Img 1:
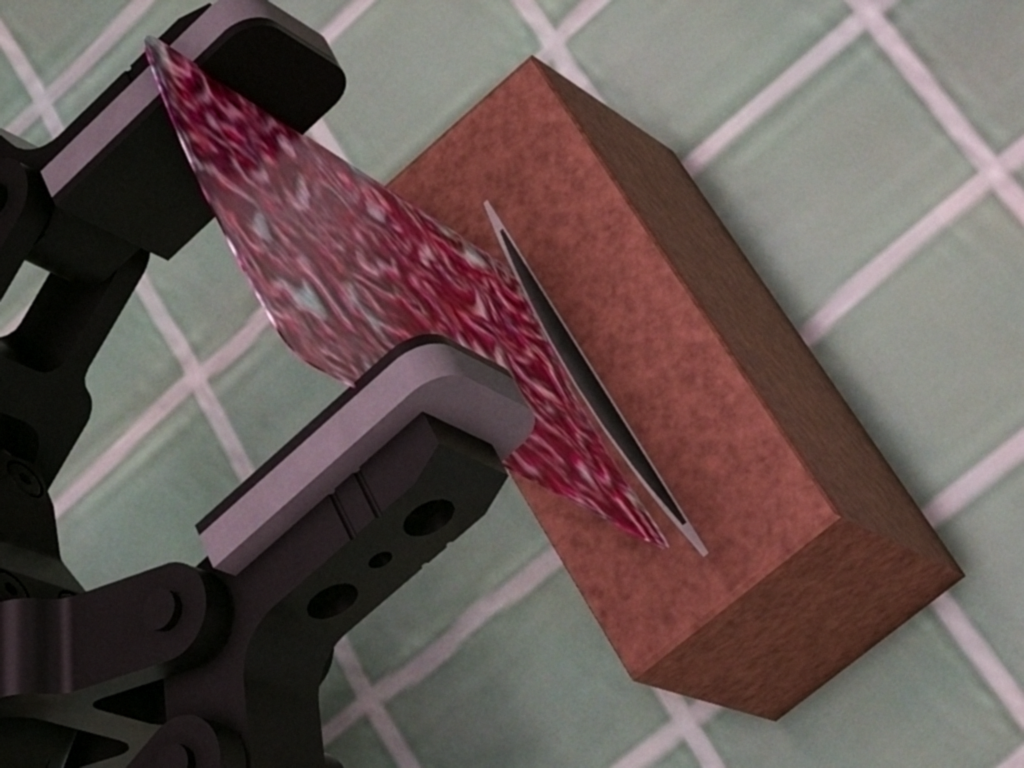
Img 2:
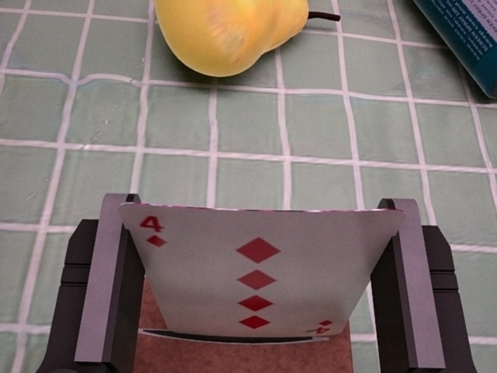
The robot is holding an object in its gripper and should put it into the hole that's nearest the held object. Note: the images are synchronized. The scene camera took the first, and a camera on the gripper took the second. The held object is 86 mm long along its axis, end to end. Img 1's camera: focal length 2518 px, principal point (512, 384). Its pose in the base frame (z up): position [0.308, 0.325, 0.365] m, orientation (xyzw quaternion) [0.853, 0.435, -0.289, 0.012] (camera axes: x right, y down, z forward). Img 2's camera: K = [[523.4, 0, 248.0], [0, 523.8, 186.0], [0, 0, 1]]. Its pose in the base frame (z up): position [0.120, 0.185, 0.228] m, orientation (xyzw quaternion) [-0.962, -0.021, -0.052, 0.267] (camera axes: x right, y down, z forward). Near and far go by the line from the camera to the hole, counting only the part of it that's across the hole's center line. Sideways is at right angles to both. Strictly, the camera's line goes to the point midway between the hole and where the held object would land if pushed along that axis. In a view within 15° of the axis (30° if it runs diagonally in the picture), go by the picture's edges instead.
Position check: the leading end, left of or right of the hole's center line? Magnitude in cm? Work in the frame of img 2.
right, 0.78 cm
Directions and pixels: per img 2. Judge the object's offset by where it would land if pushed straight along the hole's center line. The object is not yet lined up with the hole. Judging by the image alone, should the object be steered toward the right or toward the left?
Toward the left
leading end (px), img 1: (587, 409)
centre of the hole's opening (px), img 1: (583, 376)
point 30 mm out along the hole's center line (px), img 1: (479, 325)
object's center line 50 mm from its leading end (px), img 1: (386, 291)
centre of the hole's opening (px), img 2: (228, 338)
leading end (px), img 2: (254, 334)
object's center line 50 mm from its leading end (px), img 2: (257, 278)
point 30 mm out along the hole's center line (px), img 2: (236, 310)
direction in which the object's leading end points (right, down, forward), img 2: [0.00, 0.52, 0.85]
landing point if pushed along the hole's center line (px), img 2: (252, 339)
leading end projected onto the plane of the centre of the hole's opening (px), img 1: (608, 419)
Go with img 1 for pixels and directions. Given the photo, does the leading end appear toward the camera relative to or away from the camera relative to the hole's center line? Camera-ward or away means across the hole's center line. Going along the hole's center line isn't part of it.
toward
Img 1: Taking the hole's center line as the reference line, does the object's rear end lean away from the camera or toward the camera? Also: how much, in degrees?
away, 5°
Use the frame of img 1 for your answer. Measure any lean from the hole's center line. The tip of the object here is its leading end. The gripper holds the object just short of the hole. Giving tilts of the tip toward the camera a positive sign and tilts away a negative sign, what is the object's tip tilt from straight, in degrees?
+5°
